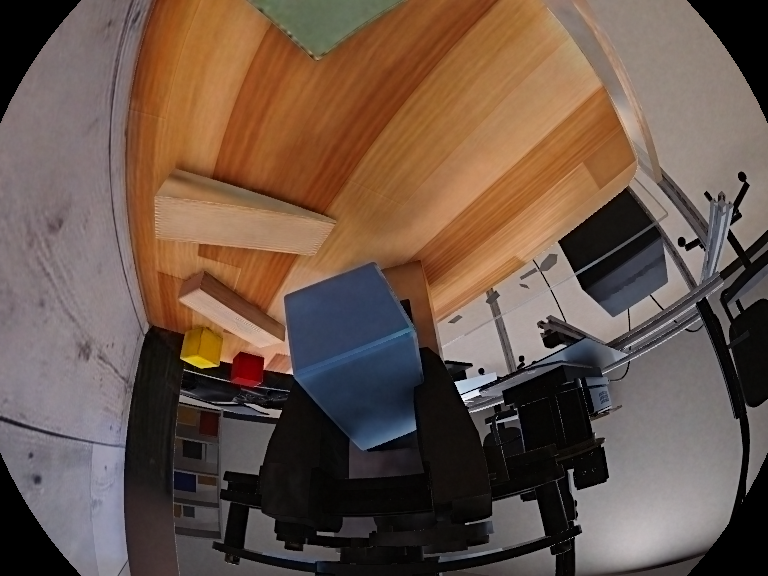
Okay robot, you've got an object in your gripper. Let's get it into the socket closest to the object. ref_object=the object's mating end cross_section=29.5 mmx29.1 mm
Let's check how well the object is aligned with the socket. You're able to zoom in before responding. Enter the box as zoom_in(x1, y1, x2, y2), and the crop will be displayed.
zoom_in(220, 290, 470, 540)
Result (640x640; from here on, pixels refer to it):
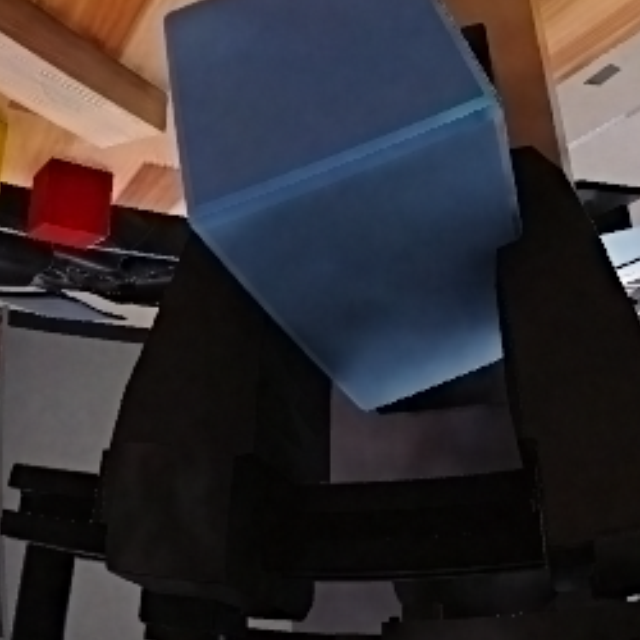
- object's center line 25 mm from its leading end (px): (385, 232)
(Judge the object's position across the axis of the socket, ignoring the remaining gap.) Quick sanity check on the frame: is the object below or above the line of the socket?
Above
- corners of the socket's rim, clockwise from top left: (364, 259), (517, 233), (540, 396), (376, 414)
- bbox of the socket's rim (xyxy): [364, 233, 540, 414]
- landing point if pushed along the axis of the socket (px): (456, 319)
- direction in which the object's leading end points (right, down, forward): [0.18, 0.71, 0.68]
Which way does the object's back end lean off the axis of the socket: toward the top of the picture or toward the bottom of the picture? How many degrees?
15° up
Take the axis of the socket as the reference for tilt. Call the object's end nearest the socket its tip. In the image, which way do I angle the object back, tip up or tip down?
Tip up
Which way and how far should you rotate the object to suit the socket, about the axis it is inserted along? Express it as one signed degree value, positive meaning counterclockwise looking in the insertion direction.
-18°
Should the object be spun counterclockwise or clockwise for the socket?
Clockwise
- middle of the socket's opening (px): (447, 326)
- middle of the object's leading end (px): (419, 302)
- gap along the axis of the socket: 24.1 mm
